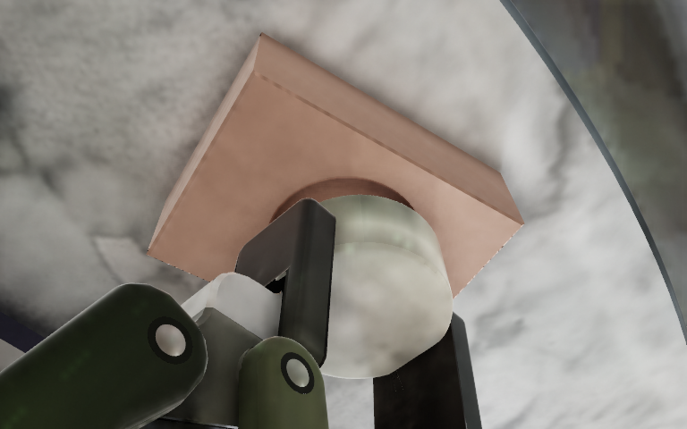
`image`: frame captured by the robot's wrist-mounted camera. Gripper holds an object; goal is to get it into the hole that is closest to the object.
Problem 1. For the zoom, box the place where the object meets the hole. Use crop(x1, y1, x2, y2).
crop(180, 30, 500, 350)
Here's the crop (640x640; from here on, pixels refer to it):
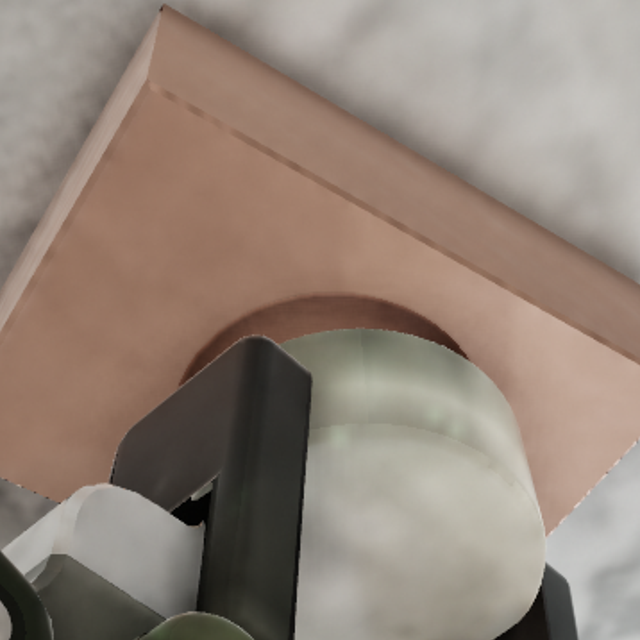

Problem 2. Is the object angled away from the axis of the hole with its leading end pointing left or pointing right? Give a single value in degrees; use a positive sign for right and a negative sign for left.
0

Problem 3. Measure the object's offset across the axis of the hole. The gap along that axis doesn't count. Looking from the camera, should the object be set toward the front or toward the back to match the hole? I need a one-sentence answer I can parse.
It should be set toward the back.

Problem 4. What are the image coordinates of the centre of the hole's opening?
(329, 428)

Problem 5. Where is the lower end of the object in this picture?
(353, 469)

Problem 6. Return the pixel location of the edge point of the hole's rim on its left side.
(172, 439)

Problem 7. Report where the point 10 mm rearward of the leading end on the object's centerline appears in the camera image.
(358, 532)

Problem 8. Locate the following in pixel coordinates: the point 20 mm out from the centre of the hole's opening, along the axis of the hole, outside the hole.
(336, 539)

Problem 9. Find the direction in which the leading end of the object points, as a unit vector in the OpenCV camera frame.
[-0.04, -0.57, 0.82]

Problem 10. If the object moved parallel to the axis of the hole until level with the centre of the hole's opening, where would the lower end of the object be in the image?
(346, 396)
